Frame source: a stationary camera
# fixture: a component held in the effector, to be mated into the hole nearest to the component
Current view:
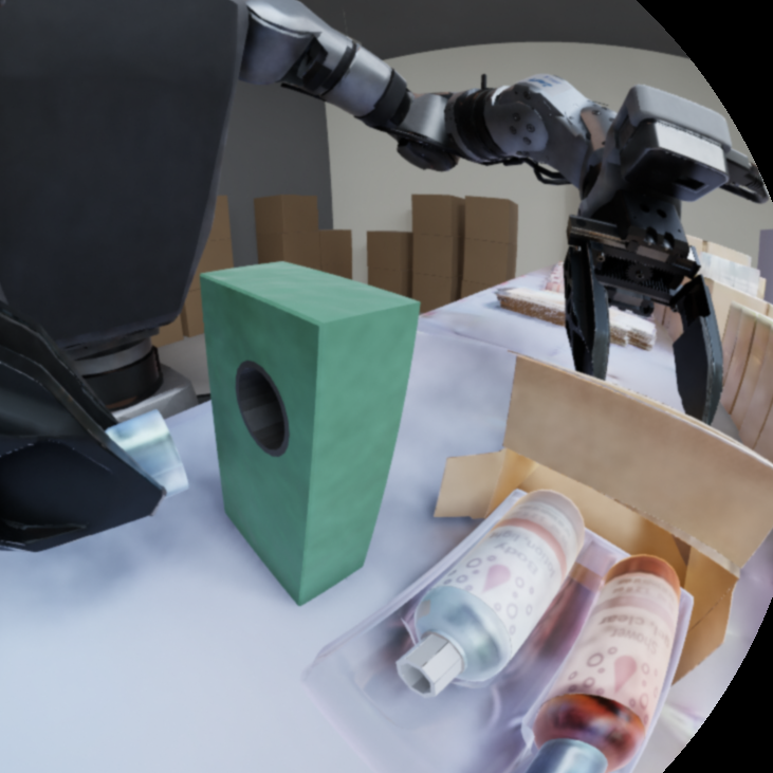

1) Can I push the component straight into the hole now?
No. Swing the component's rear end 3 degrees up in the image and 3 degrees toward the camera, pivoting on its leading end. Move the component 0.002 m up in the image and 0.001 m toward the camera. Then guide it straight in.
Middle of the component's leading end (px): x=172, y=448
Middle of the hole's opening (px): x=259, y=409
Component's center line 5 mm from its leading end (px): x=149, y=458
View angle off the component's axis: 82 degrees
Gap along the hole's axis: 0.021 m
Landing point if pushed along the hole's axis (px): x=260, y=416
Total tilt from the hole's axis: 4 degrees
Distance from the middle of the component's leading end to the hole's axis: 0.002 m
